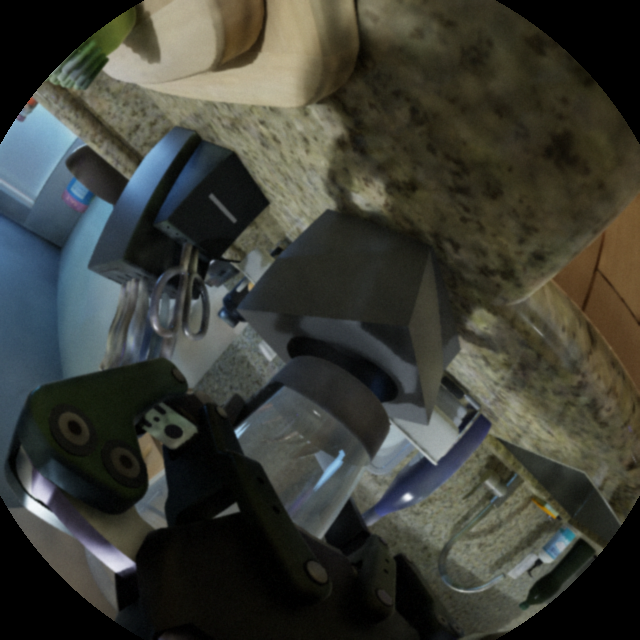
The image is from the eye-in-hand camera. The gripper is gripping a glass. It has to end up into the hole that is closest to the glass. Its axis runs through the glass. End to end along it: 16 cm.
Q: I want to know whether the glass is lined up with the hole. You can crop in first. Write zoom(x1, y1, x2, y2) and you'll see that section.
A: zoom(240, 300, 490, 550)
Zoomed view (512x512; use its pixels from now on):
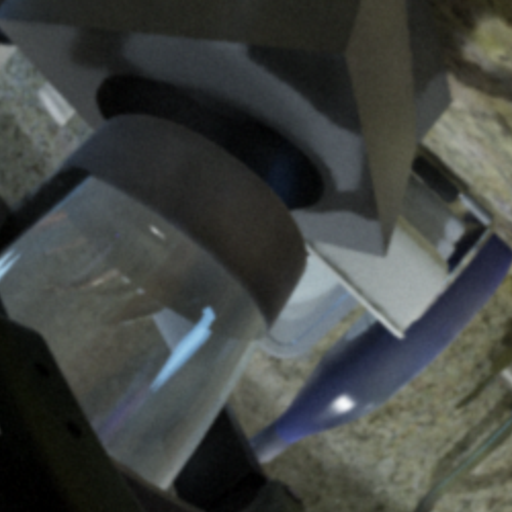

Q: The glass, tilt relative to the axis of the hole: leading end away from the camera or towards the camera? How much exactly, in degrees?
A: Away, 8.8°

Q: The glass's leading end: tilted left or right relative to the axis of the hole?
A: Right

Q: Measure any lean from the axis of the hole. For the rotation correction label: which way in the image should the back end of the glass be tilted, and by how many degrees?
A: Right, 11.8°

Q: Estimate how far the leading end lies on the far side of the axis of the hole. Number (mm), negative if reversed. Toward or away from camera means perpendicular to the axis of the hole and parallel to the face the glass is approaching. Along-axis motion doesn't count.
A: -5.8

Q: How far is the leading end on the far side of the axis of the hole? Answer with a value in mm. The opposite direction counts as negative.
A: -5.8

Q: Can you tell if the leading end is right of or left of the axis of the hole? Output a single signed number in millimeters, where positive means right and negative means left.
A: 5.5

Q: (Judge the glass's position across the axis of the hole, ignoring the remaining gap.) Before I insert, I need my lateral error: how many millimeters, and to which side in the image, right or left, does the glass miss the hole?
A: 5.5 mm, right

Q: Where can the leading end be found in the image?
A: (201, 201)

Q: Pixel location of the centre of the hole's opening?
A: (205, 152)

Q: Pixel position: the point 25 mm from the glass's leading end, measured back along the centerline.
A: (150, 264)

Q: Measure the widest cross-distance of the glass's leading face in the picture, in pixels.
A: 240 px

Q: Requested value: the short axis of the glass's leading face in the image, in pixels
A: 98 px

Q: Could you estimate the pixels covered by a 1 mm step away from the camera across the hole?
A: 1.0

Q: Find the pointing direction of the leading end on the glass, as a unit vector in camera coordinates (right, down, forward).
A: [0.60, -0.58, 0.55]

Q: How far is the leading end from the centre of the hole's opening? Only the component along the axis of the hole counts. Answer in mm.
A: 16.6 mm

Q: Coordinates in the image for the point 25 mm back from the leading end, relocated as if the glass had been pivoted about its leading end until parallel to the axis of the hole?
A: (164, 276)

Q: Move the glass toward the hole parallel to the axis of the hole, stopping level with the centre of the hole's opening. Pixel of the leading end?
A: (223, 154)
